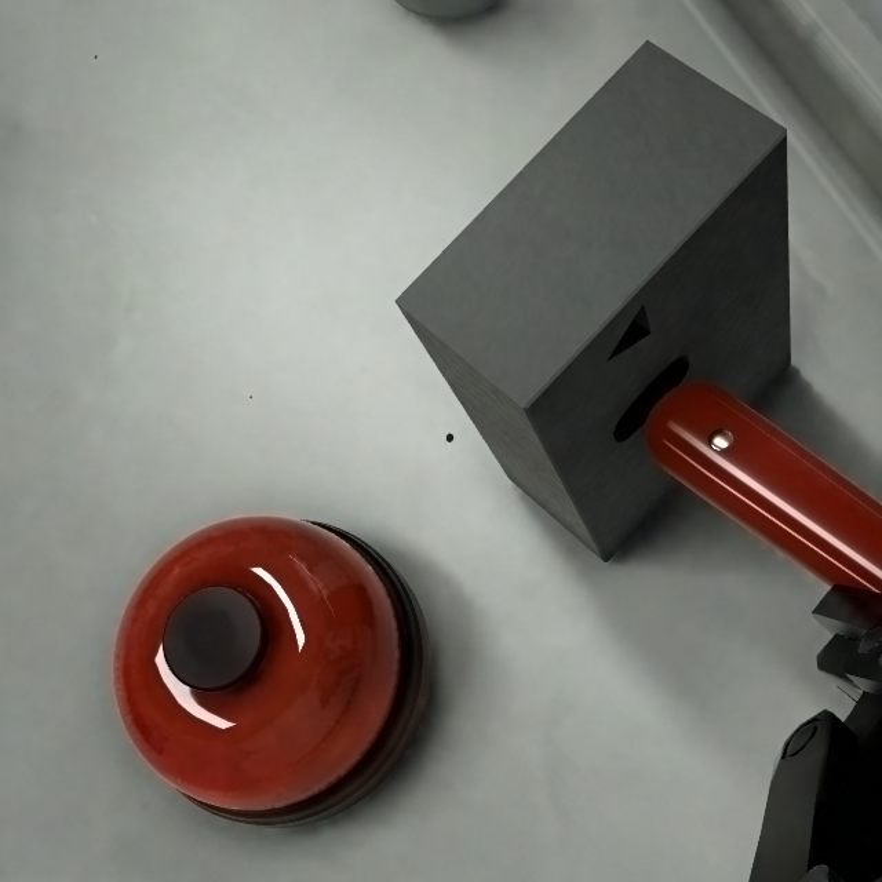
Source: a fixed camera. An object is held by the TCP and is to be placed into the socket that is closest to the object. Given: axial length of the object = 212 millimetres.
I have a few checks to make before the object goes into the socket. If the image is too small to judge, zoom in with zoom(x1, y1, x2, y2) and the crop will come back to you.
zoom(462, 180, 882, 600)
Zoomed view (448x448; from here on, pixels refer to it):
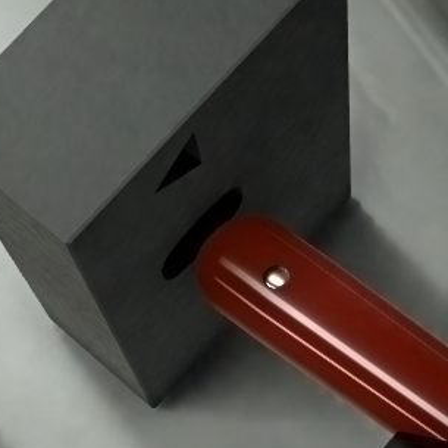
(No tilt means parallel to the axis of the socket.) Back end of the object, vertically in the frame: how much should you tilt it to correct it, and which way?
2°, down
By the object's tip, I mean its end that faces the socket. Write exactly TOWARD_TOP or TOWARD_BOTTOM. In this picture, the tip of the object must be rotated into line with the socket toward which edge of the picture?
TOWARD_TOP
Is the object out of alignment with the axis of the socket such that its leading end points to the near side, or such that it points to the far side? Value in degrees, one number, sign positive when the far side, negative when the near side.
9
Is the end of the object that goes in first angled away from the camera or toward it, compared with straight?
away
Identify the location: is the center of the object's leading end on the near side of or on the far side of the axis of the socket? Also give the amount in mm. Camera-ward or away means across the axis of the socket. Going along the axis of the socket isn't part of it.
0 mm
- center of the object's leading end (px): (211, 240)
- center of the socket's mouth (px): (202, 233)
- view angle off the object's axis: 63°
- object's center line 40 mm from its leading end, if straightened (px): (388, 380)
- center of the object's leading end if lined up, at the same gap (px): (210, 240)
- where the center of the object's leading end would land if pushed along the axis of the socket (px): (203, 233)
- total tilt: 9°
